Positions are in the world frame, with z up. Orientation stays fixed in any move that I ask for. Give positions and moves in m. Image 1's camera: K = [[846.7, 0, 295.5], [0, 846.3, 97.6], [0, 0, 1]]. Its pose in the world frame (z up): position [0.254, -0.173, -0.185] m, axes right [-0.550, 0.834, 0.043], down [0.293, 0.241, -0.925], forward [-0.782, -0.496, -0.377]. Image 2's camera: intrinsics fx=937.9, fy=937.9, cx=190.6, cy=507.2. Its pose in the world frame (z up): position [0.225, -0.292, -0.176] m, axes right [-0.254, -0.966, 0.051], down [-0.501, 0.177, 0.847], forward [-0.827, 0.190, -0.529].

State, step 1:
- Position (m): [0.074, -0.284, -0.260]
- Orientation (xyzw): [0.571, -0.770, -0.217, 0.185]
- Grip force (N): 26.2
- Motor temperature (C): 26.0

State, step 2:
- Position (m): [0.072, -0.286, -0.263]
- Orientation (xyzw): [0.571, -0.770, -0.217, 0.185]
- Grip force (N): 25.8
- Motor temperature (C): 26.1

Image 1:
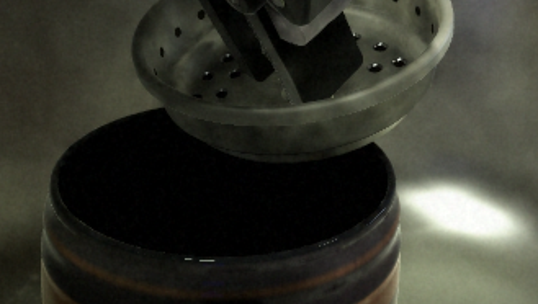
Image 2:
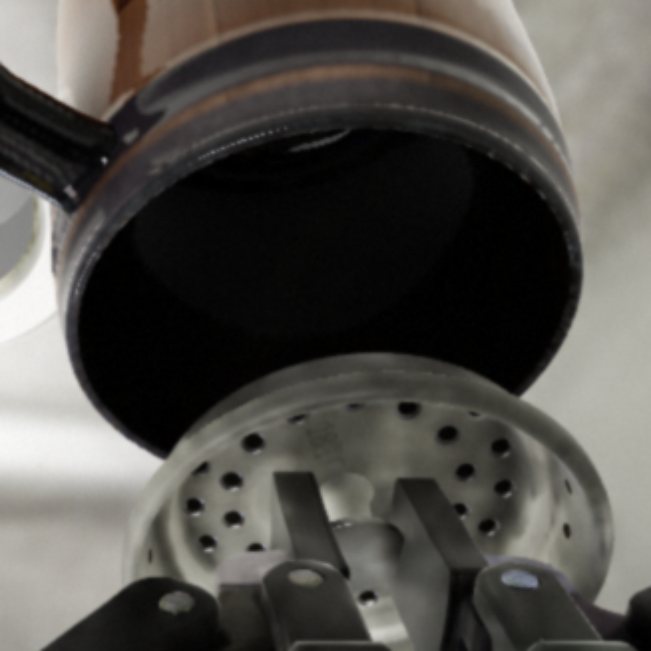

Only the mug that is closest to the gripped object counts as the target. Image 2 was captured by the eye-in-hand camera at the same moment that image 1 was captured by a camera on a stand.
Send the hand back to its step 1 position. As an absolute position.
[0.074, -0.284, -0.260]

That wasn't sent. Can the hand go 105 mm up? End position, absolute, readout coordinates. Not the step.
[0.072, -0.286, -0.158]

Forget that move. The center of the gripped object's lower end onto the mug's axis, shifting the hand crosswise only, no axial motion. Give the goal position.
[0.104, -0.287, -0.263]
